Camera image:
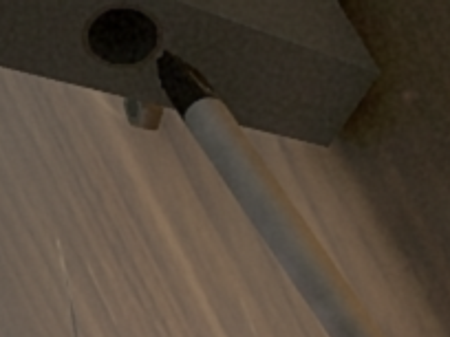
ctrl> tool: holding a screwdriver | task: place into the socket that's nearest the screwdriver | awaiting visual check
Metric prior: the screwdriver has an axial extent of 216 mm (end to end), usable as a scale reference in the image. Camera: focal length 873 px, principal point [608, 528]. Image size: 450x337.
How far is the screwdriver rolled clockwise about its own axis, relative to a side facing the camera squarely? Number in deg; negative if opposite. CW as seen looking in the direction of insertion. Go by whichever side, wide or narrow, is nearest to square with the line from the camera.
-24
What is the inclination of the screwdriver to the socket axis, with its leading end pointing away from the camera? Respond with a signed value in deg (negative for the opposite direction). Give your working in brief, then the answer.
If it were straight, the screwdriver would be seen about 46° from end-on
It's seen about 46° from end-on
Its back end leans 46 - 46 = 0°
Final answer: 0
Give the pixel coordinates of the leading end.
[166, 57]
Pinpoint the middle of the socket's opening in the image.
[123, 37]
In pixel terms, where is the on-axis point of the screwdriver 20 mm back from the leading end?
[239, 164]
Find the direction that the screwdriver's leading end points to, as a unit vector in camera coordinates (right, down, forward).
[-0.57, -0.81, 0.14]
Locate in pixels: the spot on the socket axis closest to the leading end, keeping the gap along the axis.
[141, 68]
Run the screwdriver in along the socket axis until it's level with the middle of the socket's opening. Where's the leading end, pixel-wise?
[148, 26]
